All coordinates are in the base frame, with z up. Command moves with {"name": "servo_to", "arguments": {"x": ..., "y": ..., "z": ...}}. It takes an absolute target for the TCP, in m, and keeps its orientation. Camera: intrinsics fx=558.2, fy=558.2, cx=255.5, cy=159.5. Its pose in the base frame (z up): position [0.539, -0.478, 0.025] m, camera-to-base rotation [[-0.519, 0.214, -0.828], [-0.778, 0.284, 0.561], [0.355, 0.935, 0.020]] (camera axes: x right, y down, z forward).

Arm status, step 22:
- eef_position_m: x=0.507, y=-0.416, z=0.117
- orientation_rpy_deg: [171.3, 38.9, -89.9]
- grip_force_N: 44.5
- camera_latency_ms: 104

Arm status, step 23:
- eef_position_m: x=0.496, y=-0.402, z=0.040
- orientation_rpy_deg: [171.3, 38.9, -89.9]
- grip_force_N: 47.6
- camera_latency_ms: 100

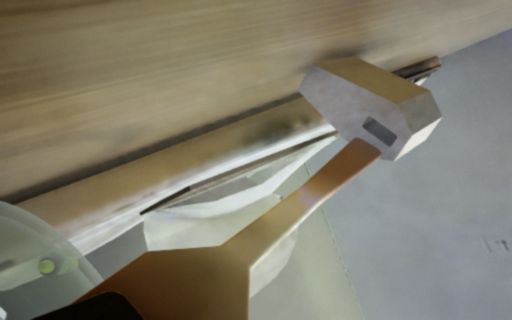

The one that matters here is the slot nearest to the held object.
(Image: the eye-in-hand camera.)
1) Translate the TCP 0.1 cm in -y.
{"name": "servo_to", "arguments": {"x": 0.496, "y": -0.403, "z": 0.040}}
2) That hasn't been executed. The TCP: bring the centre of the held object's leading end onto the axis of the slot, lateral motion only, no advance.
{"name": "servo_to", "arguments": {"x": 0.496, "y": -0.401, "z": 0.037}}
